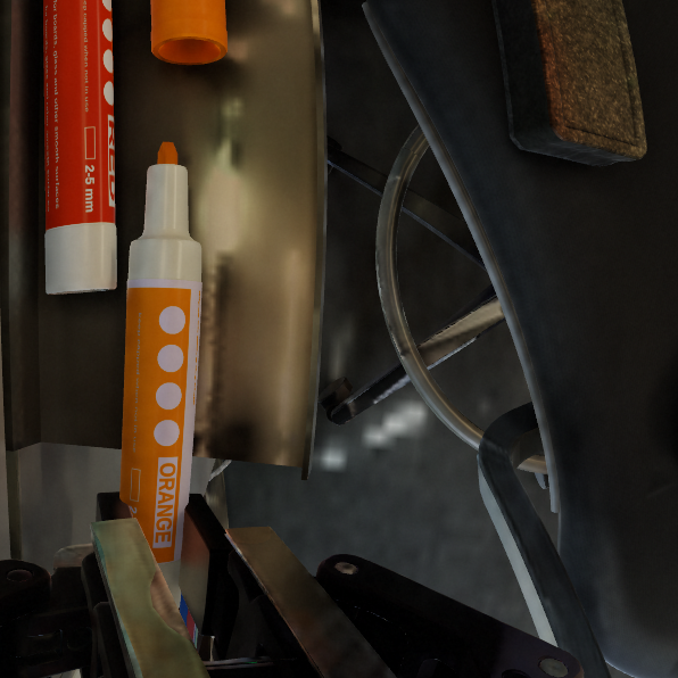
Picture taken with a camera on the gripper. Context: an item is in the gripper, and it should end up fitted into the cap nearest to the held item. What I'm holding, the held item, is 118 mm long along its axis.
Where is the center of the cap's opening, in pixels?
x=189, y=51
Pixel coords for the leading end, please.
x=167, y=142
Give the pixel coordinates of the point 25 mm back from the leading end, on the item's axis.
x=167, y=244
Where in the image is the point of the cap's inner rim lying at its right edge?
x=219, y=51
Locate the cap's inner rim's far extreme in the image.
x=189, y=62
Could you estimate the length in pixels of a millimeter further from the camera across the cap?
1.6
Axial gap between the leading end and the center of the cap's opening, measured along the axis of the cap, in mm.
23.1 mm
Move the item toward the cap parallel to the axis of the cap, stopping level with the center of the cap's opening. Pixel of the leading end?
x=165, y=56
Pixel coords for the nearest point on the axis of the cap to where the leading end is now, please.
x=192, y=139
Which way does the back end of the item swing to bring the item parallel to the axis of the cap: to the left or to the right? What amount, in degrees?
0.8° right
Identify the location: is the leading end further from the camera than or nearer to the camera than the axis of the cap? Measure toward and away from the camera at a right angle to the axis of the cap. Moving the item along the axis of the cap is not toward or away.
Further
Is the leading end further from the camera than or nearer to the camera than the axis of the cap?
Further
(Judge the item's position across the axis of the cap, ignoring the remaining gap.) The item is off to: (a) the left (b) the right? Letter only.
a
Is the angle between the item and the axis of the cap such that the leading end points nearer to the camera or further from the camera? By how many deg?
0.0°
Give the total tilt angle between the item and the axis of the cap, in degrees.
0.8
